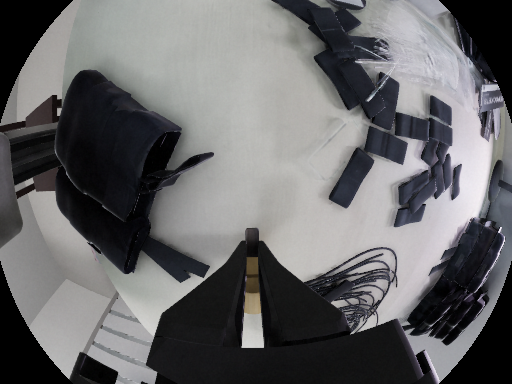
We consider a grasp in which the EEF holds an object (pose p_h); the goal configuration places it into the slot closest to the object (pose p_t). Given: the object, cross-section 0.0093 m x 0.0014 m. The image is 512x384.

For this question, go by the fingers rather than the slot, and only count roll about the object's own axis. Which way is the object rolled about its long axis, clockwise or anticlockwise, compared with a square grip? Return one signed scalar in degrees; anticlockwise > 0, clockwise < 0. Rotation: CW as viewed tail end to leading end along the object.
-2.2

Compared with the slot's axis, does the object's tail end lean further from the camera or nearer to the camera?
Further

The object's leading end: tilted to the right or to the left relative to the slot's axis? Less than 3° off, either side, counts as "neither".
neither

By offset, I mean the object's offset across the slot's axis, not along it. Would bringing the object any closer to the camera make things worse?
Yes

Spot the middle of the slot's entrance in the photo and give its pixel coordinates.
[252, 275]

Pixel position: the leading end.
[252, 256]

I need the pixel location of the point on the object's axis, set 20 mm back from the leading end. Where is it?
[251, 228]

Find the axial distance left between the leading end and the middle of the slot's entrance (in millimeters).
22.0 mm

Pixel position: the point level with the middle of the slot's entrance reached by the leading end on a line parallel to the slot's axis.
[252, 278]
